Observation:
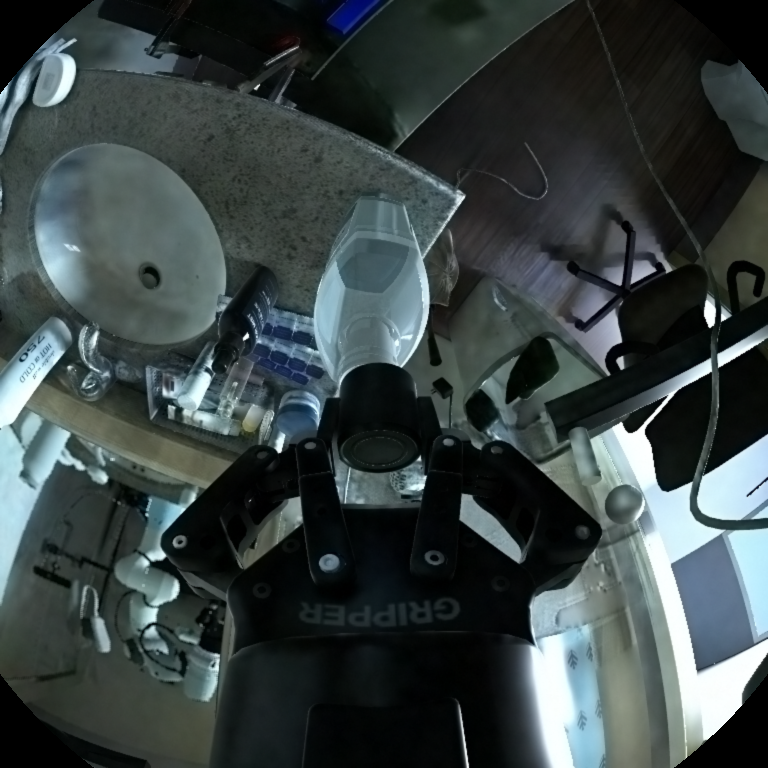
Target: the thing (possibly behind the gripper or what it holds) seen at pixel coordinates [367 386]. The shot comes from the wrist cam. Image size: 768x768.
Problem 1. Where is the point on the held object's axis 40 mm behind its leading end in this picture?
(379, 451)
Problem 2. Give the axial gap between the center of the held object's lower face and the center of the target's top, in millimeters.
5 mm
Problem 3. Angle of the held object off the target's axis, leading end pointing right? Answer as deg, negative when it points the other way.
0
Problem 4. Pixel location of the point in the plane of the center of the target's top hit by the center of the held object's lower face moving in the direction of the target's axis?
(377, 384)
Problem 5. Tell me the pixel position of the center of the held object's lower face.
(377, 390)
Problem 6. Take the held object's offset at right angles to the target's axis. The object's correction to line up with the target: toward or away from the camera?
Away
